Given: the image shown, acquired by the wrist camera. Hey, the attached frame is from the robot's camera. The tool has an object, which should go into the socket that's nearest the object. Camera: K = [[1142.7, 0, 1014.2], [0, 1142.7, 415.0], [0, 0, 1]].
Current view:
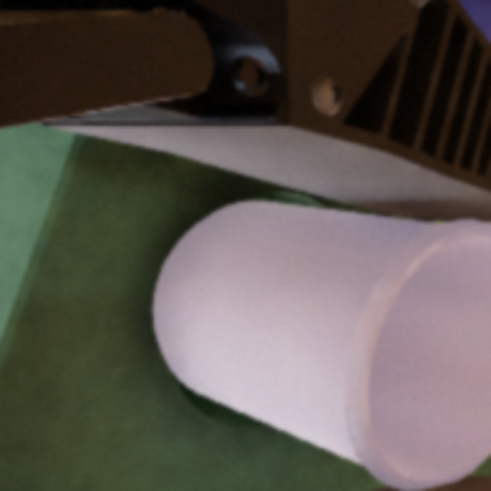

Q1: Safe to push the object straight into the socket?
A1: Not yet. Shift the object 8.0 mm to the far side. Then slide it straight in.
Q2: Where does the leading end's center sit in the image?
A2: [236, 297]
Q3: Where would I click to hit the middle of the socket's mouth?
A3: [274, 311]
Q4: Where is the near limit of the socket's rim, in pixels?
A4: [172, 284]
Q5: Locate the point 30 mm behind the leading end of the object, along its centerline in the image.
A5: [413, 346]
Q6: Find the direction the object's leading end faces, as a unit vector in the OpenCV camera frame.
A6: [-0.96, -0.25, 0.14]
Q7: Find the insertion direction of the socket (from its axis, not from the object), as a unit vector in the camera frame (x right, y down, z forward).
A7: [-0.96, -0.24, 0.14]
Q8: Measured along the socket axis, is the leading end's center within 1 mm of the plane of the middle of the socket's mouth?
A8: Yes
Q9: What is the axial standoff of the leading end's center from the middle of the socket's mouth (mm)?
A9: 0.3 mm
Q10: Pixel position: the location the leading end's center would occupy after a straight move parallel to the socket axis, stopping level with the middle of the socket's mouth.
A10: [234, 297]
